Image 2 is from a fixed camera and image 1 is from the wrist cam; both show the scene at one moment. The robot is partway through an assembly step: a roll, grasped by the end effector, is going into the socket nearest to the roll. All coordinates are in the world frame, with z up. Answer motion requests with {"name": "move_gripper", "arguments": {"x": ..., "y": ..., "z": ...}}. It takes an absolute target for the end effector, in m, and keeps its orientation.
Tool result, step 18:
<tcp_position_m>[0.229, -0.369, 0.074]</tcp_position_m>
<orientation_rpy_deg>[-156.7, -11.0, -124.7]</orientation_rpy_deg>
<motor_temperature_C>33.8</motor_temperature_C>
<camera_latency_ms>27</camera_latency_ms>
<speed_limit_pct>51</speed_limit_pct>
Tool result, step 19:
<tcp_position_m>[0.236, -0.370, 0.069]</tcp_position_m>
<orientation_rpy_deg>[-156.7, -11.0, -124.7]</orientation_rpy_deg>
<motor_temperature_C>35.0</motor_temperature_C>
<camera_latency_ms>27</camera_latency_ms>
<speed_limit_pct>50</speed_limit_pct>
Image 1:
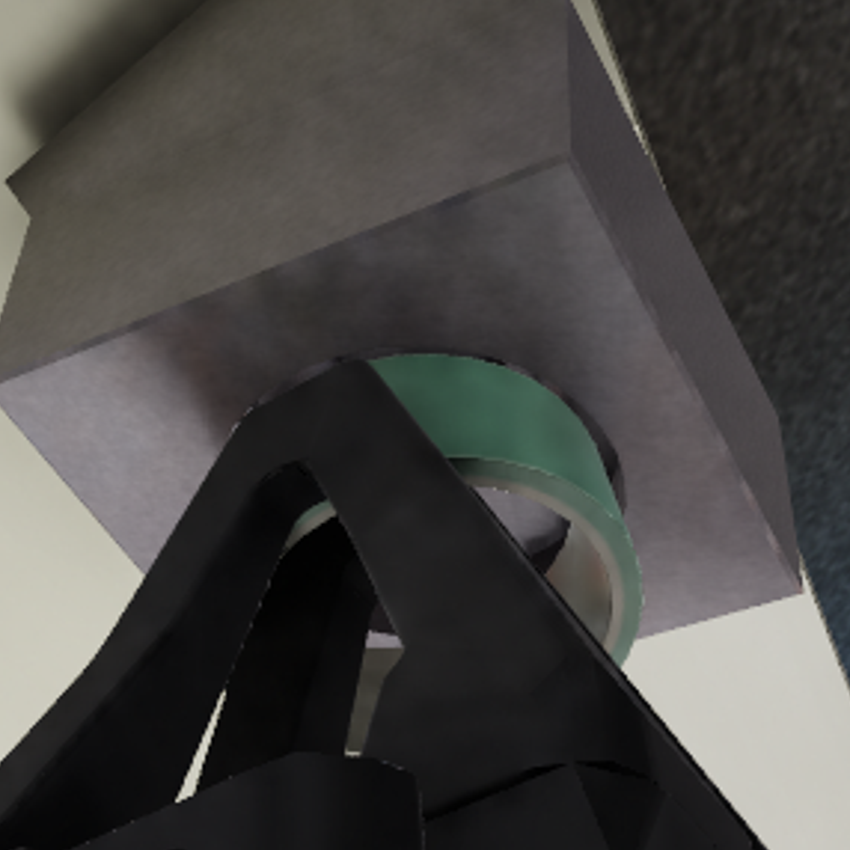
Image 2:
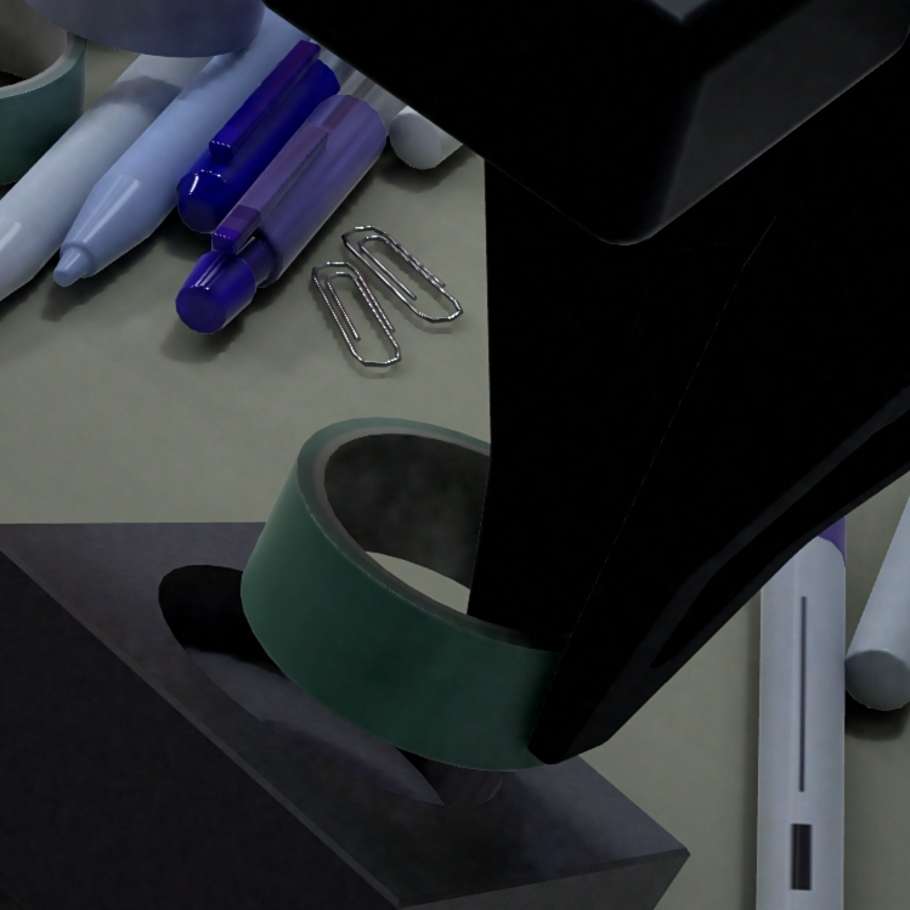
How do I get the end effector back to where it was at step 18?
{"name": "move_gripper", "arguments": {"x": 0.229, "y": -0.369, "z": 0.074}}
